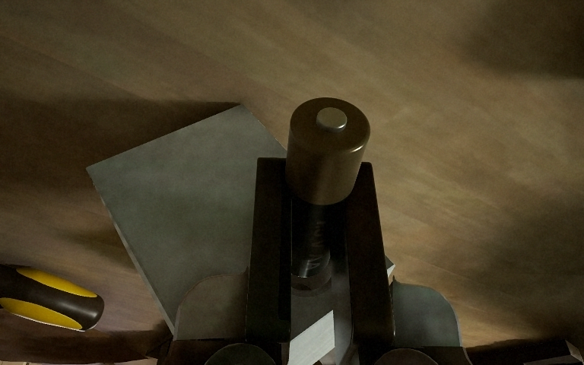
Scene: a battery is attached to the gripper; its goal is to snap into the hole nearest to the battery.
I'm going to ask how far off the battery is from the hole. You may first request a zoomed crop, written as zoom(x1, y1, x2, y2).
zoom(190, 120, 410, 340)
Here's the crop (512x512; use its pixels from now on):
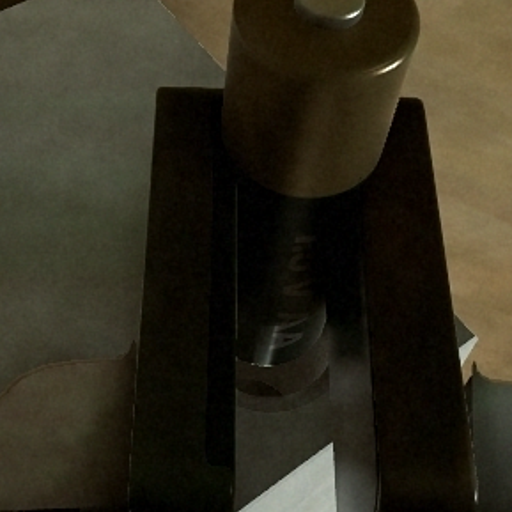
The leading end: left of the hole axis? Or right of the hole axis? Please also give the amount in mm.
Left, 0.8 mm
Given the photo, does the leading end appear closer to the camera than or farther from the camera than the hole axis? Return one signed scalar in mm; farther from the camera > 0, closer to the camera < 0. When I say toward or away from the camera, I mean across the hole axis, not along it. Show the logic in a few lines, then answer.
Leading end at [262, 313], hole at [266, 331]
Gap along the axis ≈ 0.7 mm
Pushed straight in, it lands at [262, 316]
Its miss has a component of 14.3 px farther from the camera
Scale that way ≈ 7.74 px/mm
Offset = 14.3 / 7.74 = 1.8 mm
=> 1.8
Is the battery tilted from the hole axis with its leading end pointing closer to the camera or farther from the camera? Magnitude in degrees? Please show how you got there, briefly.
Leading end at [262, 313]
30 mm back along its center line: [296, 158]
If it were straight, that would be at [296, 155]
The difference has a component of 3.1 px closer to the camera
At about 8.65 px/mm, that's 3.1 / 8.65 = 0.4 mm
Its rear end leans asin(0.4 / 30) = 1° that way, so its leading end points farther from the camera
=> Farther, 1°
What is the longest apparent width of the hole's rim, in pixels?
138 px
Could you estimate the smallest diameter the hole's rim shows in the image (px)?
123 px
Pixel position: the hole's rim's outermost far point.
[278, 273]
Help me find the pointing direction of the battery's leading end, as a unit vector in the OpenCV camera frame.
[-0.08, 0.61, 0.79]
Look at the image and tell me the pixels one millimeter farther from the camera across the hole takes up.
7.8
